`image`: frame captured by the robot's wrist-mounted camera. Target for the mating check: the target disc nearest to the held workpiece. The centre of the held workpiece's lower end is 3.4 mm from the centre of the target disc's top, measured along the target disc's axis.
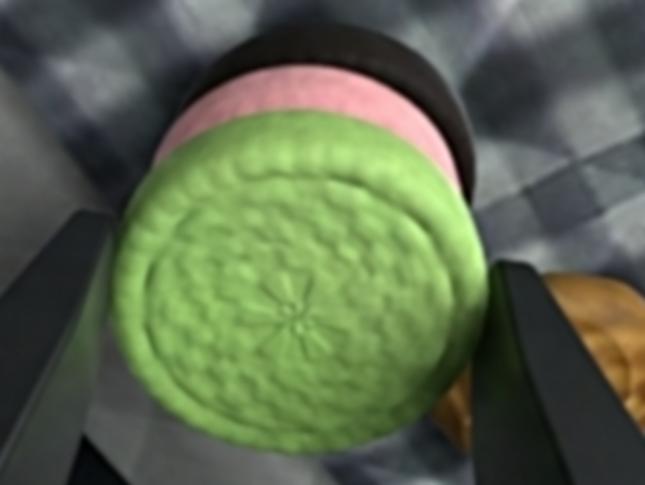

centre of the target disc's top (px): (302, 245)
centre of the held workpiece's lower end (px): (296, 265)
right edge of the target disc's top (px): (461, 246)
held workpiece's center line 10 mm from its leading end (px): (296, 317)
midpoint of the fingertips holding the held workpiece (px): (281, 258)
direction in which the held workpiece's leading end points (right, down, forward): [0.02, -0.40, 0.91]
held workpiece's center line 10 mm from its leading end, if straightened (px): (296, 325)
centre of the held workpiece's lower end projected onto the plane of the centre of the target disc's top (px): (297, 246)

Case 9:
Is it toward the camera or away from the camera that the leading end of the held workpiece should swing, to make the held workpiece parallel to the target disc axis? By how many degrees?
toward, 6 degrees

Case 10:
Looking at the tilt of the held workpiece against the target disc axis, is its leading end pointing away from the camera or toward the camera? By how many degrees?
away, 6 degrees
